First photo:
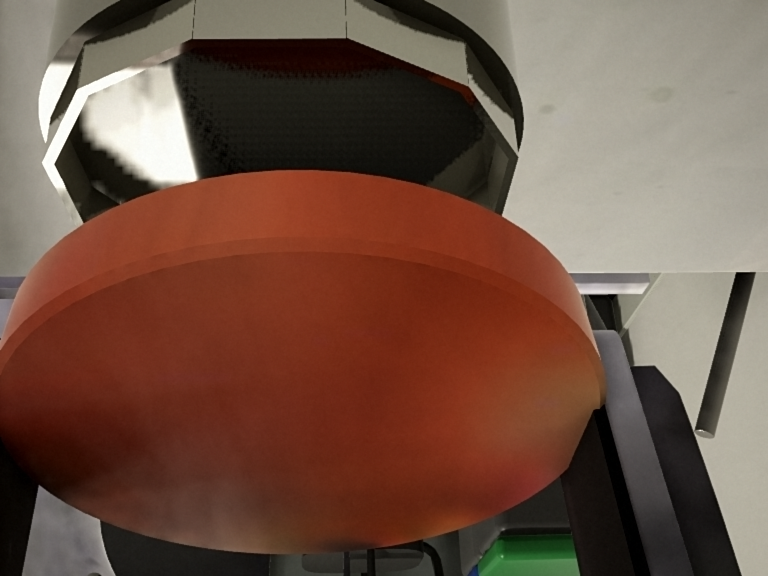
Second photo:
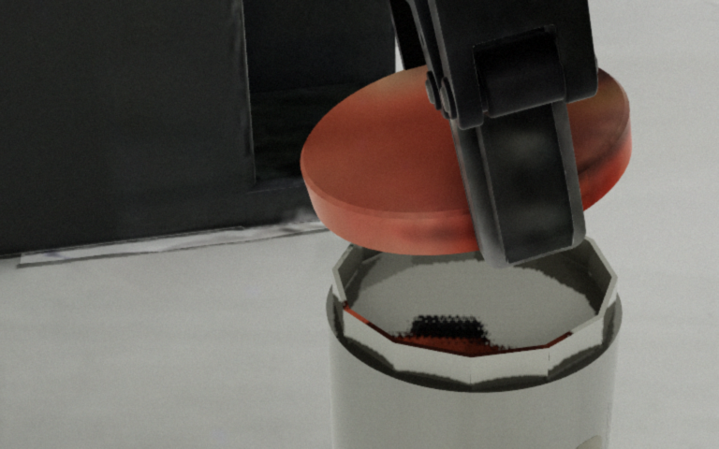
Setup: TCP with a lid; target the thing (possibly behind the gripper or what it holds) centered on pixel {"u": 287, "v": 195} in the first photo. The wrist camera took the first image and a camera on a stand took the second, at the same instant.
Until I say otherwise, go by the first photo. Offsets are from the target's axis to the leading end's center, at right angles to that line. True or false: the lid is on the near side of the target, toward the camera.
True

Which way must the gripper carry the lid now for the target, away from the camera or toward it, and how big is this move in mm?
Away from the camera, 1 mm.

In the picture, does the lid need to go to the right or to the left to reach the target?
It needs to go to the left.

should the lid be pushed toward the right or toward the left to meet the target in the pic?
toward the left

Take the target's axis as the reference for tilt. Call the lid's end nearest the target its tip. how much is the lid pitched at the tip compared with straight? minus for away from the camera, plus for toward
-11.1°

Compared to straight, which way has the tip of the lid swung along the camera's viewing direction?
Away from the camera
